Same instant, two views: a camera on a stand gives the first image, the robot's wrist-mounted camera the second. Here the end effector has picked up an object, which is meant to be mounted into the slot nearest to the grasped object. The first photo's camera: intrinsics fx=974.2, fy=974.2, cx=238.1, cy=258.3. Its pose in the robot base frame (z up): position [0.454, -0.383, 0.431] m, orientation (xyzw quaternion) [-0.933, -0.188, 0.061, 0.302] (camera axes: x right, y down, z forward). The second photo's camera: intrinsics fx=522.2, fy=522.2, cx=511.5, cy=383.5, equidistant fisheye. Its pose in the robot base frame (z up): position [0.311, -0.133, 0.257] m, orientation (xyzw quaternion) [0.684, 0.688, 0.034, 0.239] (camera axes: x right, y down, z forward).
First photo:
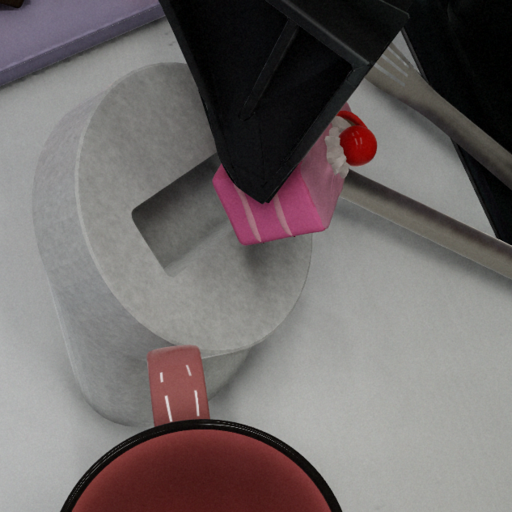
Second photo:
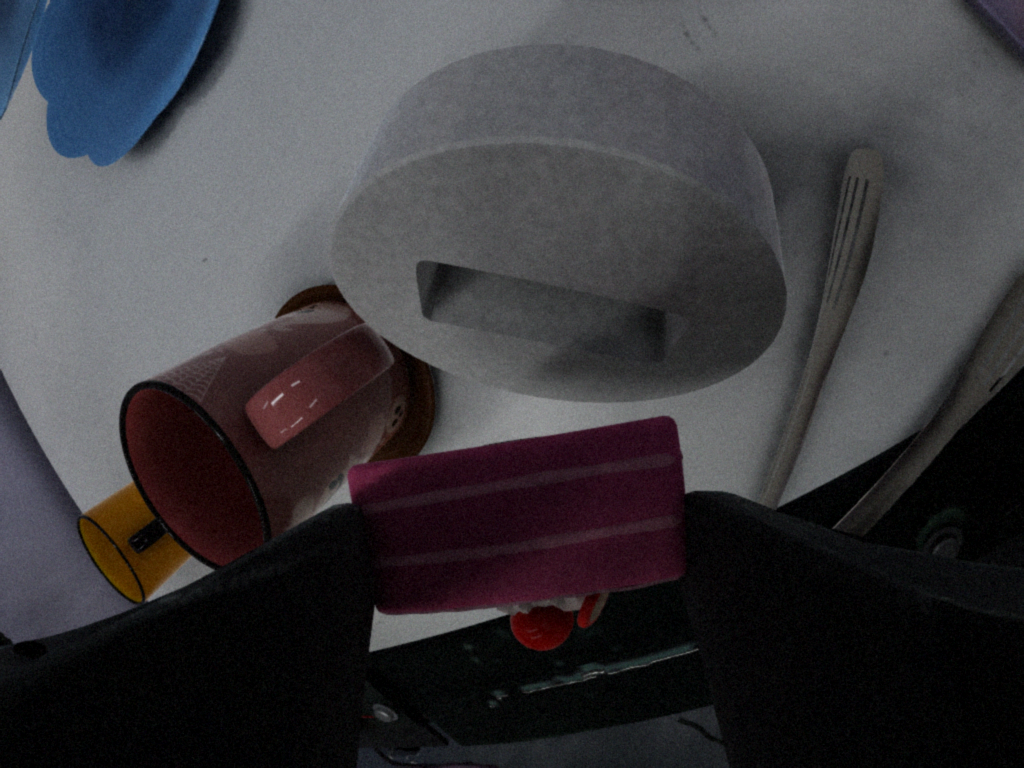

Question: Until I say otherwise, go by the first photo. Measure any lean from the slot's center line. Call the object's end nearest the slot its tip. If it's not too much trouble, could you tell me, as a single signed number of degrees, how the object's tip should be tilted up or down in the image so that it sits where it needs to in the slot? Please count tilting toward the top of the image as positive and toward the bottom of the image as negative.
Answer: -8°
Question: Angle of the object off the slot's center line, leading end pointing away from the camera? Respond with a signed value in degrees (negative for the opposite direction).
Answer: -21
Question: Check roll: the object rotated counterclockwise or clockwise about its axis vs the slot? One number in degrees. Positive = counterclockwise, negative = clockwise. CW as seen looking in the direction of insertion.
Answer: 10
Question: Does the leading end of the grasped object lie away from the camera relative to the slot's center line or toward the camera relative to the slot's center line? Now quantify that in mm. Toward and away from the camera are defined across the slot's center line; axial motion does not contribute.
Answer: 5.3 mm toward
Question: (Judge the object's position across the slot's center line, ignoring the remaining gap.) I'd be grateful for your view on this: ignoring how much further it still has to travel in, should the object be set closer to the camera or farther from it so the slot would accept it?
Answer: farther
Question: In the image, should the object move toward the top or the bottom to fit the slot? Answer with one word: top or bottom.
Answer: bottom
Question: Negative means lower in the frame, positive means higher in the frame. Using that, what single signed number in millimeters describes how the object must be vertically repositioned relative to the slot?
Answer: -7.3 mm
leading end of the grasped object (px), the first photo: (249, 166)
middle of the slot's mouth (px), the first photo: (205, 204)
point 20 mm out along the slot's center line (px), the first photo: (237, 192)
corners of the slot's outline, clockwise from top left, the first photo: (127, 213), (236, 133), (273, 196), (171, 282)
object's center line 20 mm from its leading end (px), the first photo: (299, 153)
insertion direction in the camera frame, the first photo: [-0.64, 0.20, 0.74]
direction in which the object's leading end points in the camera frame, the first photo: [-0.88, 0.18, 0.44]
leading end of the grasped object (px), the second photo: (516, 440)
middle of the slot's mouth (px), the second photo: (550, 317)
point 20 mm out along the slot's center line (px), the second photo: (539, 387)
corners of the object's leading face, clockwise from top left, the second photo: (344, 460), (681, 411), (656, 420), (388, 460)
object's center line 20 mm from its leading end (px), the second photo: (529, 531)
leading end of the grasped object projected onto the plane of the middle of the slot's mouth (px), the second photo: (540, 298)
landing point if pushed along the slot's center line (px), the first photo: (189, 191)
